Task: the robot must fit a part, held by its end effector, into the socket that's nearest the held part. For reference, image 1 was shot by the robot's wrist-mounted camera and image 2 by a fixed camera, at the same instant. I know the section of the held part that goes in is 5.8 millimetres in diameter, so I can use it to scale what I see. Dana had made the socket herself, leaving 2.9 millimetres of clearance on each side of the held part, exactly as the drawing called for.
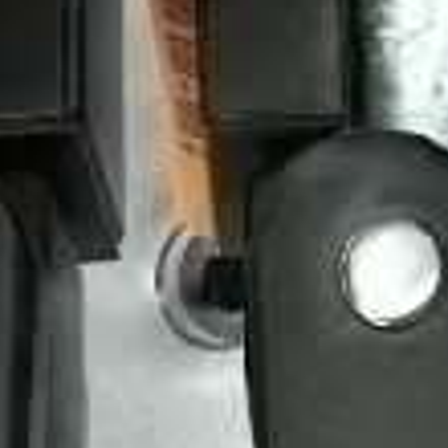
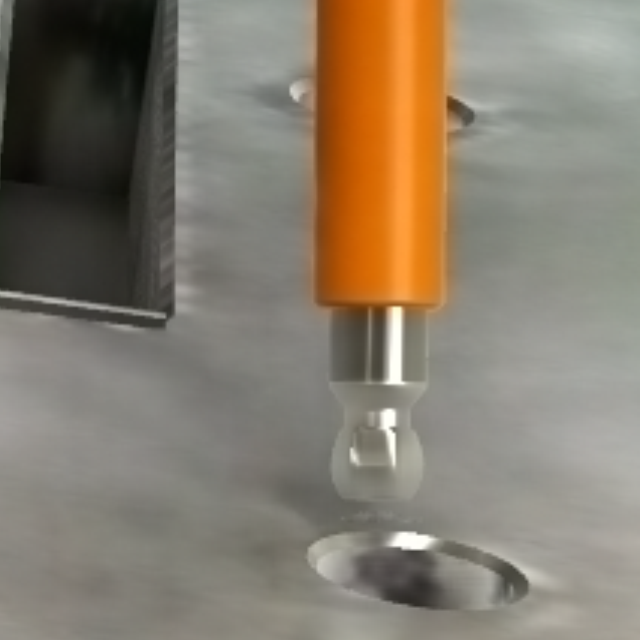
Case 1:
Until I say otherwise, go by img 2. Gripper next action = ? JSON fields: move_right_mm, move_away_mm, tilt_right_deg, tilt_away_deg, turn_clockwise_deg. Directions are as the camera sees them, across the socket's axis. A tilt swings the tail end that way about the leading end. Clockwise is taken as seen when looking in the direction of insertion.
{"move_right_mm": 3.0, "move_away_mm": -3.1, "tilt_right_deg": 9, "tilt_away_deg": -19, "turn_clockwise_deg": 0}
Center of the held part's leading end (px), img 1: (219, 235)
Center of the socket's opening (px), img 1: (216, 280)
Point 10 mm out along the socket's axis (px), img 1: (191, 283)
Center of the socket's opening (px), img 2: (418, 570)
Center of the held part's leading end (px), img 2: (376, 499)
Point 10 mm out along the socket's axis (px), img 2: (443, 410)
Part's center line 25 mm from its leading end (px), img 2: (380, 75)
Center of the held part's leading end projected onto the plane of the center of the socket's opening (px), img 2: (369, 546)
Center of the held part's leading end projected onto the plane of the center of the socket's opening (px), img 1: (226, 235)
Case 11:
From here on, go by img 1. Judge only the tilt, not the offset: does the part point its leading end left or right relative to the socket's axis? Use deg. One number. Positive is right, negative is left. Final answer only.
-12
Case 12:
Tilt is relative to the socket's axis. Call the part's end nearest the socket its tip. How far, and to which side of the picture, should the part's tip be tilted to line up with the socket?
12° to the right
